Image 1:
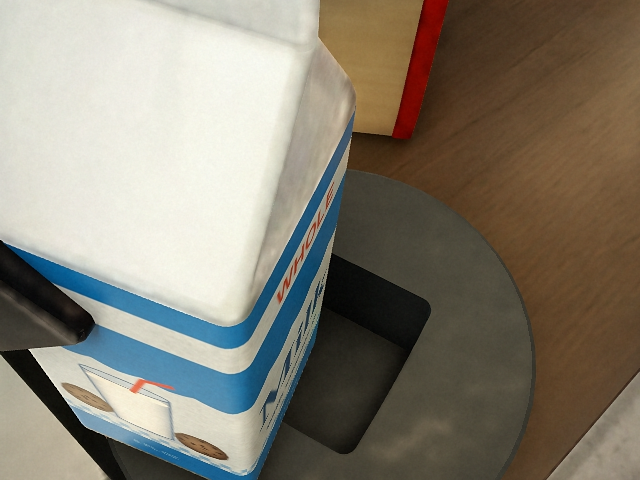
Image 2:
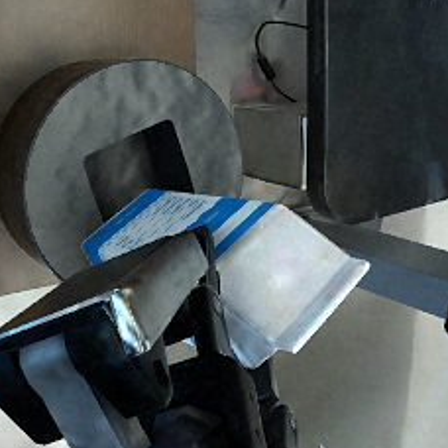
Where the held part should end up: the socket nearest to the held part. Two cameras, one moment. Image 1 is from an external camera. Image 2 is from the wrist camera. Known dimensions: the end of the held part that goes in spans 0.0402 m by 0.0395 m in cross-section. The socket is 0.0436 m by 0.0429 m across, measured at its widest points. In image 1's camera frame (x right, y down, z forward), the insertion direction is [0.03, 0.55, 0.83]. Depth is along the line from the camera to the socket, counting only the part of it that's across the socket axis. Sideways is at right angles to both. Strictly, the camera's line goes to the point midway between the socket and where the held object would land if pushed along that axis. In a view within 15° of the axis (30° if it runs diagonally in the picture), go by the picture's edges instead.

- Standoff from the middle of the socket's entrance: 4.2 mm
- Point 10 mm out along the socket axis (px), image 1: (312, 314)
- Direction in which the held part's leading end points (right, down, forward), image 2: [-0.60, -0.05, 0.80]

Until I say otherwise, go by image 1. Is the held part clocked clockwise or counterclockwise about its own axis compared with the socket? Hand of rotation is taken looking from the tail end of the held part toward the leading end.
Counterclockwise

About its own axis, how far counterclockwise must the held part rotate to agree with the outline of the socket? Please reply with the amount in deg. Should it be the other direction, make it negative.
-10
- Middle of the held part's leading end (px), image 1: (204, 379)
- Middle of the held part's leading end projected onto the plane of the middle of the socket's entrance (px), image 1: (207, 386)
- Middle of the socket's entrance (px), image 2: (143, 184)

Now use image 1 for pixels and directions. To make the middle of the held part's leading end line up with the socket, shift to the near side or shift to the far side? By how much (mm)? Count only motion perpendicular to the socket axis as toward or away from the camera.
Far side, 5.4 mm

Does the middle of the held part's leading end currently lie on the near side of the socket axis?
Yes
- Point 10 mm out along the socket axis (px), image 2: (155, 188)

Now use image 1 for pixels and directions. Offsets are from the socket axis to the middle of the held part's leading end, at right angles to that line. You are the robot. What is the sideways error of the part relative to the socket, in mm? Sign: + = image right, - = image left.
-26.6 mm

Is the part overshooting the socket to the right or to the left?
left
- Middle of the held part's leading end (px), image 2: (137, 252)
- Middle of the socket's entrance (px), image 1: (314, 333)

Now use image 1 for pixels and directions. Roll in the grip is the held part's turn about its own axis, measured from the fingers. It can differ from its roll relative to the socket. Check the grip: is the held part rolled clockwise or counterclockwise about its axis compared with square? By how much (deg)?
Clockwise, 2 deg
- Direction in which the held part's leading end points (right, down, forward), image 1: [-0.08, 0.56, 0.82]

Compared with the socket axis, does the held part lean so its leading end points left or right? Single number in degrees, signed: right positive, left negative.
-6
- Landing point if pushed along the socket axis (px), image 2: (132, 249)
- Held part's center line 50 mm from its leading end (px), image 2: (212, 272)
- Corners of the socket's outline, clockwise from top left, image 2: (80, 158), (172, 116), (200, 208), (115, 254)
